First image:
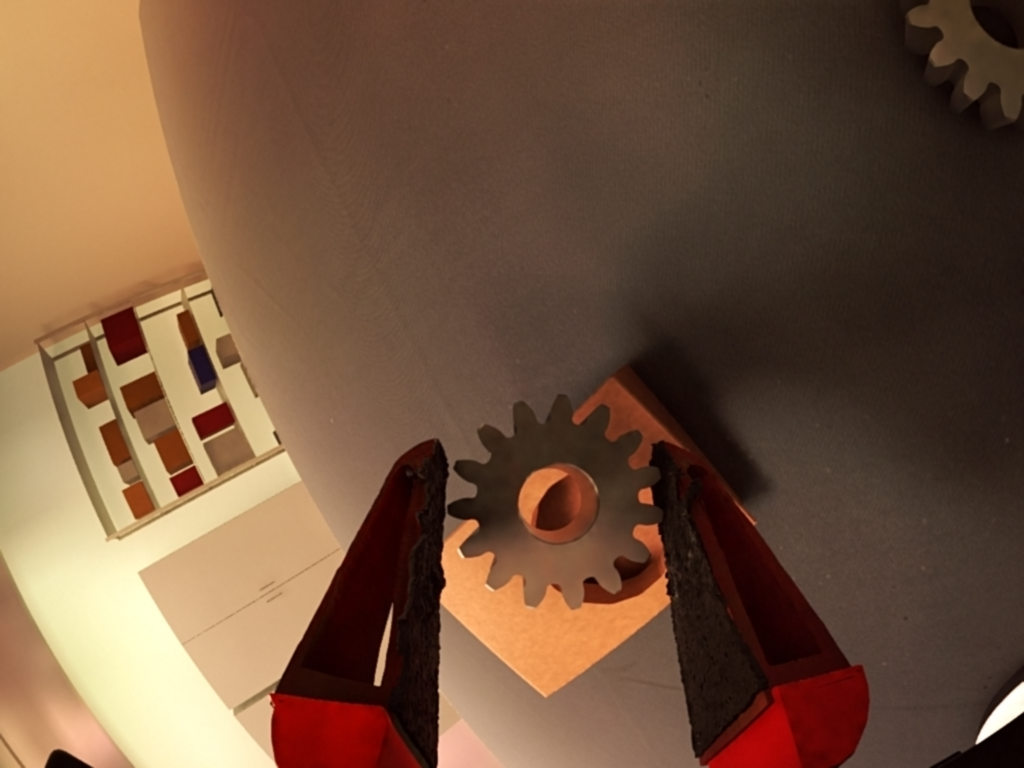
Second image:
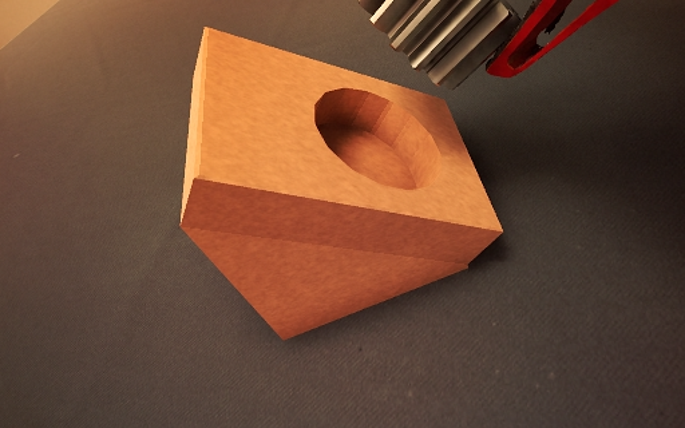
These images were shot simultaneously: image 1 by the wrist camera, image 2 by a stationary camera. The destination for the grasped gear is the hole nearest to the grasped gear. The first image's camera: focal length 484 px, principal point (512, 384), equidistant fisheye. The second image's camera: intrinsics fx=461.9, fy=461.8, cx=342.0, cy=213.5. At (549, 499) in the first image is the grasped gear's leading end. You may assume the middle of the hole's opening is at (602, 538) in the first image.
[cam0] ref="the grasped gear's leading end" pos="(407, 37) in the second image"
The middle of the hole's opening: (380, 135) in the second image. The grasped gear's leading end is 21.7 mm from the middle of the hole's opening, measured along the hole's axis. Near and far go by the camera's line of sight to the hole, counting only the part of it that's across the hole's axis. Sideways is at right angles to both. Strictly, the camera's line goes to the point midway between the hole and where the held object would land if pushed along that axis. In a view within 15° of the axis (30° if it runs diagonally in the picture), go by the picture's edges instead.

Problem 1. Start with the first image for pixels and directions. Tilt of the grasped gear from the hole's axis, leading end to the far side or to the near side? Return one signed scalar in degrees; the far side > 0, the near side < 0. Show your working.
Leading end at (549, 499)
20 mm back along its center line: (556, 502)
If it were straight, that would be at (538, 522)
The difference has a component of 22.1 px to the near side
At about 4.74 px/mm, that's 22.1 / 4.74 = 4.7 mm
Its rear end leans asin(4.7 / 20) = 14° that way, so its leading end points to the far side
Answer: +14
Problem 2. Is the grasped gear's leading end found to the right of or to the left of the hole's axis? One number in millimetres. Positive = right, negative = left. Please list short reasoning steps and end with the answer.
Leading end at (549, 499), hole at (602, 538)
Gap along the axis ≈ 21.7 mm
Pushed straight in, it lands at (558, 481)
Its miss has a component of 54.7 px left
Scale that way ≈ 3.48 px/mm
Offset = 54.7 / 3.48 = 15.7 mm
Answer: -15.7
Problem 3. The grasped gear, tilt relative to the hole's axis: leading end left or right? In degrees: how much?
left, 8°
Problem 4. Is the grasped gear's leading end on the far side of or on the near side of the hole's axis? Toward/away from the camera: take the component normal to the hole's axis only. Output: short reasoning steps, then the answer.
The first image: leading end at (549, 499), hole at (602, 538)
The second image: leading end at (407, 37), hole at (380, 135)
Let g be the gap along the axis, d the offset away from the first image's camera, and s the offset to the right in the first image
s ≈ -15.7 mm
In the first image it looks -9.1 mm out along the axis: 0.31 g + 0.93 d + 0.17 s = -9.1
In the second image it looks 28.6 mm out along the axis: 0.84 g - 0.49 d - 0.21 s = 28.6
Solving: g = 21.8 mm, d = -14.2 mm
Answer: near side
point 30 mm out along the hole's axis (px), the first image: (601, 578)
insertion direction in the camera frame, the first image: [0.19, 0.00, 0.98]
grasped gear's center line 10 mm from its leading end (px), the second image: (432, 11)
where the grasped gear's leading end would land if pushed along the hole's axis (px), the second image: (375, 94)
